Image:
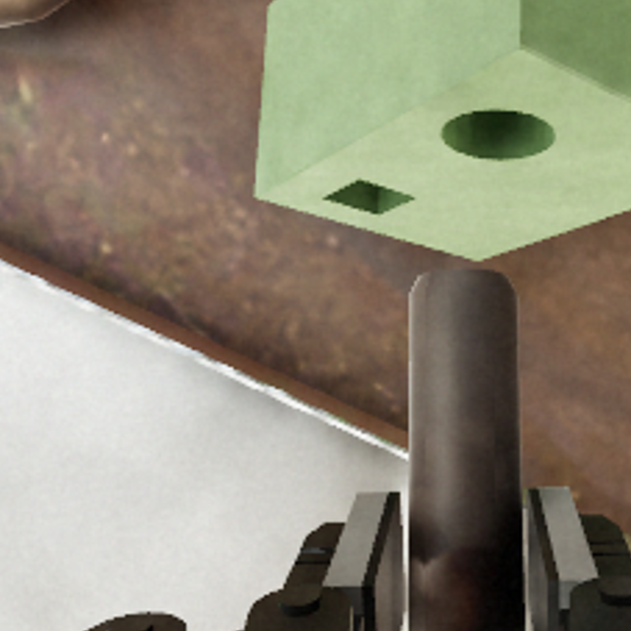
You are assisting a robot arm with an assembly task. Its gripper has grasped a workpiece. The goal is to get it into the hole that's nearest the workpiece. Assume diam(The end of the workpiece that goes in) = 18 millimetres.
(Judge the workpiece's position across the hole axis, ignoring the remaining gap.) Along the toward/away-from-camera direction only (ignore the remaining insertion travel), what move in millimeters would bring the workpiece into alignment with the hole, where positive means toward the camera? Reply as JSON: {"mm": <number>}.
{"mm": -10.3}
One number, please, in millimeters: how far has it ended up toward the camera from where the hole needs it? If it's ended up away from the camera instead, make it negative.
+10.3 mm
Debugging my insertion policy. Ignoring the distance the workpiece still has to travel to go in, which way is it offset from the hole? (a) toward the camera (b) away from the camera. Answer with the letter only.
a
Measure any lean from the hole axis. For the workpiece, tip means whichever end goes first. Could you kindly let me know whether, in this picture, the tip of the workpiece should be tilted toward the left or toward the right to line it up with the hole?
The tip should be tilted toward the right.
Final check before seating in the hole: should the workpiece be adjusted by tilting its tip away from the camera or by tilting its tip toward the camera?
It should be adjusted by tilting its tip 5° away from the camera.
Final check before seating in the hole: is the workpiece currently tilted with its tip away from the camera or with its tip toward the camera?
It is tilted with its tip 5° toward the camera.
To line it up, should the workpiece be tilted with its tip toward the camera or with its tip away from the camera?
Tilt it 5° with its tip away from the camera.
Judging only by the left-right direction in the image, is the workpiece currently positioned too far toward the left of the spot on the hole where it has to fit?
Yes
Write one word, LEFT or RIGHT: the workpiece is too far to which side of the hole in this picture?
LEFT
